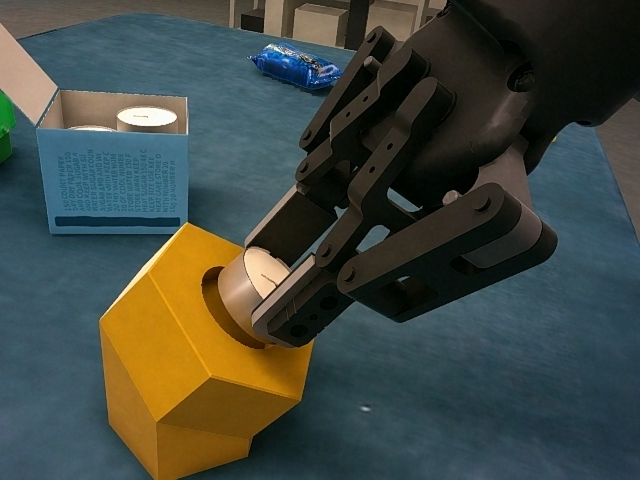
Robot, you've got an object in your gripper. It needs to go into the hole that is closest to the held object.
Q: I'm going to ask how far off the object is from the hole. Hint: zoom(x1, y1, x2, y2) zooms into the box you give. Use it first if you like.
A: zoom(160, 200, 350, 390)
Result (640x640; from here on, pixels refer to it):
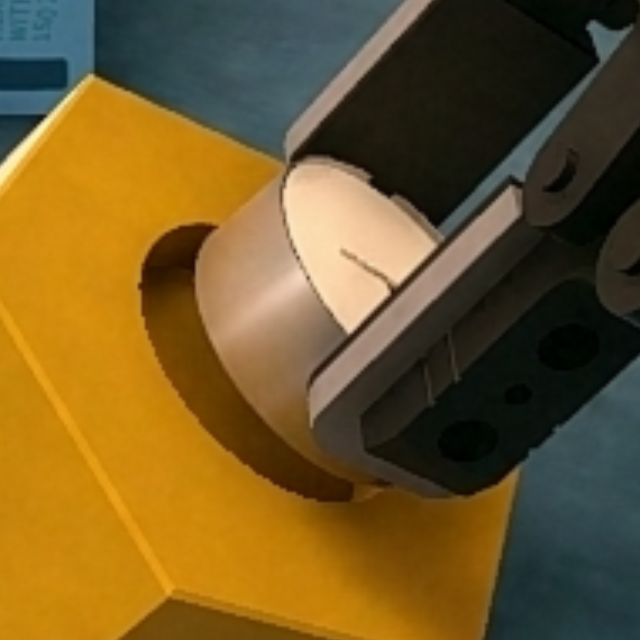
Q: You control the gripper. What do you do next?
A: Tilt the object's rear end 4° towards the camera, pivoting on its leading end. Move the object 0.0025 m up in the image and 0.0016 m towards the camera. Then slide it straight in.
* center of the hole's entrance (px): (276, 358)
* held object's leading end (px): (311, 354)
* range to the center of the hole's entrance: 24.1 cm
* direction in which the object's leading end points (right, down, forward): [-0.73, 0.60, 0.33]
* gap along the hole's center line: 0.0031 m
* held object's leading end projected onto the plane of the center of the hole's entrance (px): (295, 369)
